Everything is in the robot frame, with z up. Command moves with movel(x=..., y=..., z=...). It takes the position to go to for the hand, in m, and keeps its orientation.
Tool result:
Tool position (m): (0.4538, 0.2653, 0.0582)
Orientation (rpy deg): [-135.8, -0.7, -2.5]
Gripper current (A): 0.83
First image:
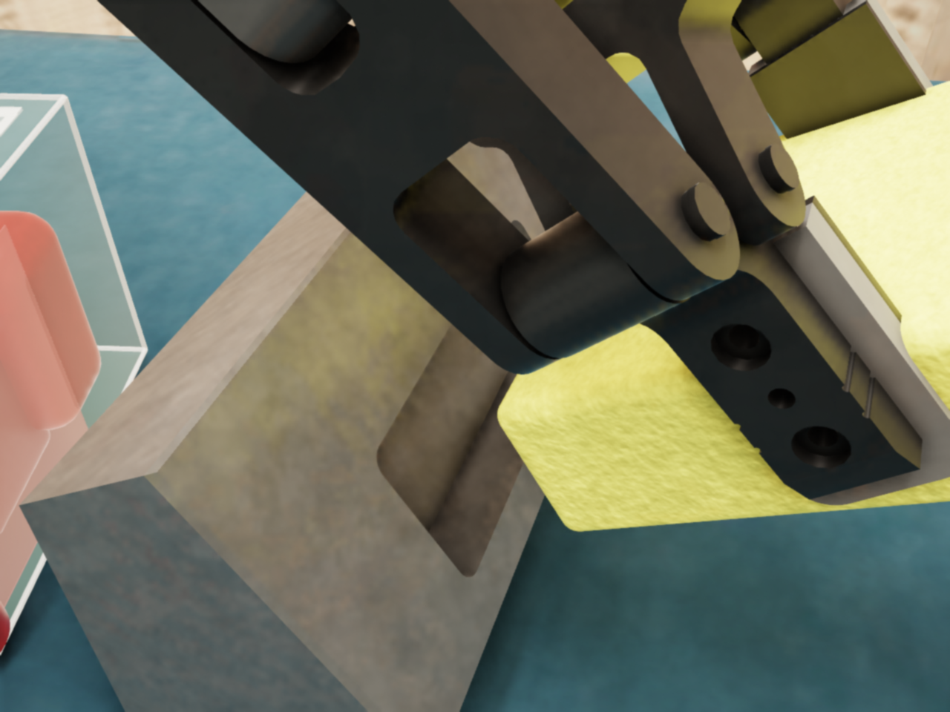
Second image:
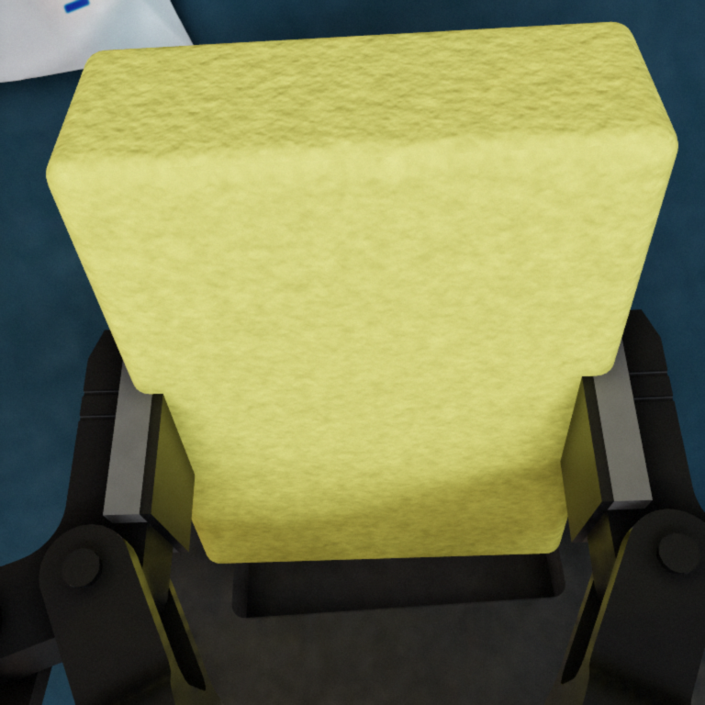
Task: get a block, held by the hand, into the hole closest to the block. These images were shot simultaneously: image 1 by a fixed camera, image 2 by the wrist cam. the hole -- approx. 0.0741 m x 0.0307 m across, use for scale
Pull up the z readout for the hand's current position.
0.0582
